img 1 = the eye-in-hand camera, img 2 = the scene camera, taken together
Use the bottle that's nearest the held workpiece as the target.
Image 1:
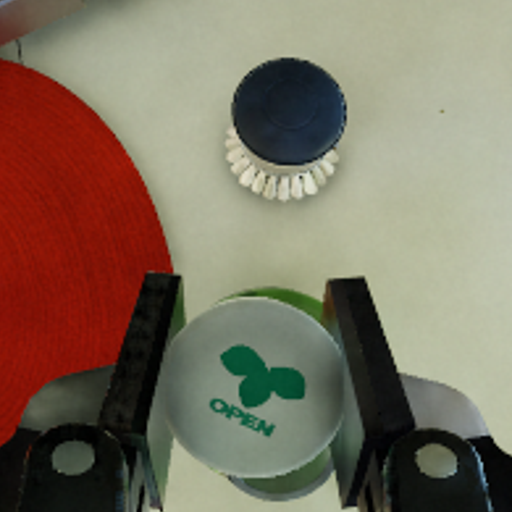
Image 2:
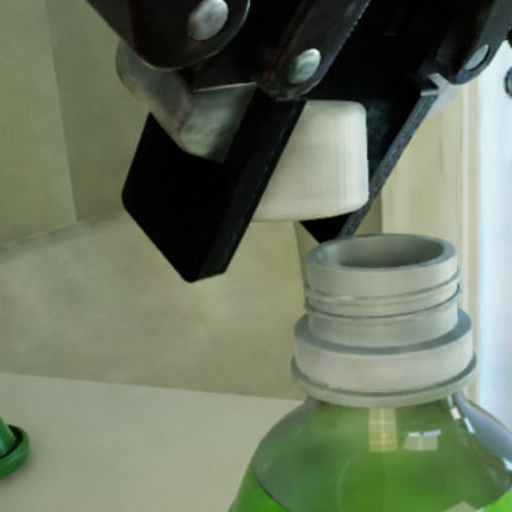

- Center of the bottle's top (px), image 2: (381, 250)
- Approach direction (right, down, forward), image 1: [-0.06, 0.30, 0.95]
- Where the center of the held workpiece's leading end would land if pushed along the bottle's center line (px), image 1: (252, 368)
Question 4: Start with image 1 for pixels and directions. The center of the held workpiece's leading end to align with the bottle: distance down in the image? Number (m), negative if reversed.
0.017
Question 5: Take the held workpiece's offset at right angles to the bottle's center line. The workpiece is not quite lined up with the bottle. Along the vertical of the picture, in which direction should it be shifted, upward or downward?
Downward
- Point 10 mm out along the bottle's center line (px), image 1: (282, 464)
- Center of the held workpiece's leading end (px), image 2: (282, 206)
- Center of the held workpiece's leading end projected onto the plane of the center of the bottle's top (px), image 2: (285, 244)
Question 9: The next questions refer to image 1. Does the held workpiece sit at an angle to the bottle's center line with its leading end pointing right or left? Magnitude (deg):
1.2° left
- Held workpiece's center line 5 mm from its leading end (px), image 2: (281, 177)
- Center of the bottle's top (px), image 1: (279, 448)
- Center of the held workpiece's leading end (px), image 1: (252, 374)
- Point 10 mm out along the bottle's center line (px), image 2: (379, 191)
